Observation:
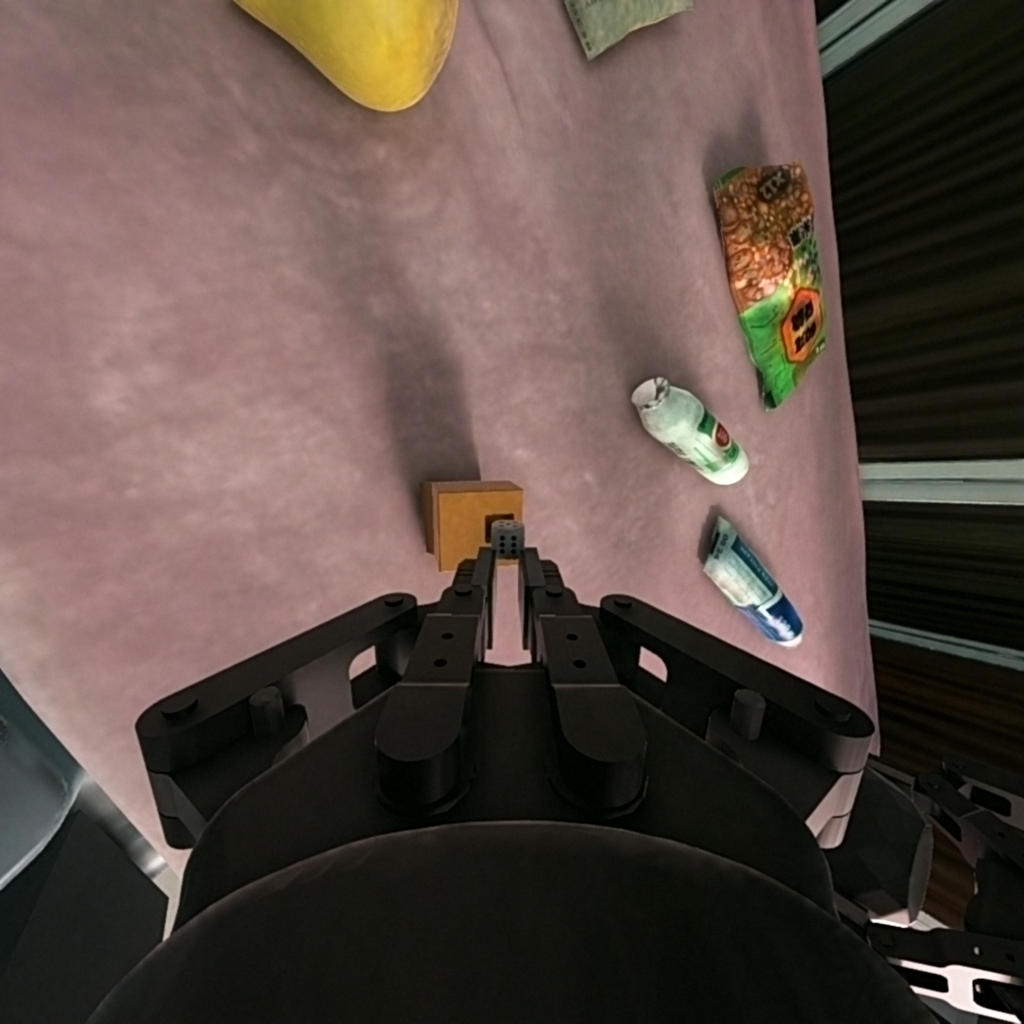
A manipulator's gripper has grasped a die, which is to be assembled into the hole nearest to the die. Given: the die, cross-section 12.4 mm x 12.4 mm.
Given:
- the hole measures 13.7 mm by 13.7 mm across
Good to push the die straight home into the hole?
Not yet. Swing the die's back end 16° to the right, pivoting on its leading end. Shift the die 2.9 mm to the right and 5.0 mm toward the bottom of the picture. Then guide it straight in.
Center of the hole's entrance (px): [499, 528]
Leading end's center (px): [508, 534]
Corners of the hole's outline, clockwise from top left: [485, 514], [514, 513], [513, 541], [485, 543]
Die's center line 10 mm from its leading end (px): [508, 542]
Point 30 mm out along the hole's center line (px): [518, 550]
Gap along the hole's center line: 24.9 mm
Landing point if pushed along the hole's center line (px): [493, 518]
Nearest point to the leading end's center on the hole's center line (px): [515, 545]
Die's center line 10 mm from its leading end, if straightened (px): [515, 542]
